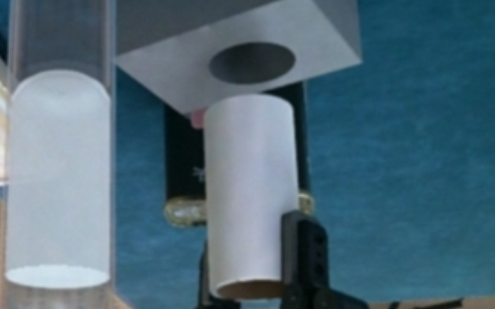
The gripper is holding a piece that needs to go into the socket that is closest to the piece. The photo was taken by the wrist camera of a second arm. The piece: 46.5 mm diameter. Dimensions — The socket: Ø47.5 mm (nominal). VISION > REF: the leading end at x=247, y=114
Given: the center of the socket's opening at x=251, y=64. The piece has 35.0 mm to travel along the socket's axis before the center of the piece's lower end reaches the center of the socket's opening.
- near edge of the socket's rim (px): x=250, y=42
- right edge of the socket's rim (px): x=296, y=59
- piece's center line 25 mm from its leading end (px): x=249, y=158
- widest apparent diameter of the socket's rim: 88 px
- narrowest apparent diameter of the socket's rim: 42 px
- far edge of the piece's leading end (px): x=248, y=133
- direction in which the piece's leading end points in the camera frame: [0.02, -0.95, 0.30]
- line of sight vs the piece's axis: 64°
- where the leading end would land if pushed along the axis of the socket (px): x=244, y=56
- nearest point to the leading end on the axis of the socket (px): x=254, y=122
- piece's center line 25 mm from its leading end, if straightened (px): x=249, y=158
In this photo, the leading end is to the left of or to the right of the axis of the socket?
left
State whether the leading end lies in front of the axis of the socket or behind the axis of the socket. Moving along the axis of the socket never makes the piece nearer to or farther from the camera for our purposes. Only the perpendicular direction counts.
in front
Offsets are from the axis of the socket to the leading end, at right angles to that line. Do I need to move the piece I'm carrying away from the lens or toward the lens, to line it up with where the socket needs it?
I need to move it away from the lens.
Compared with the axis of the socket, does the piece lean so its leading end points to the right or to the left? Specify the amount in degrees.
0°
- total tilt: 0°
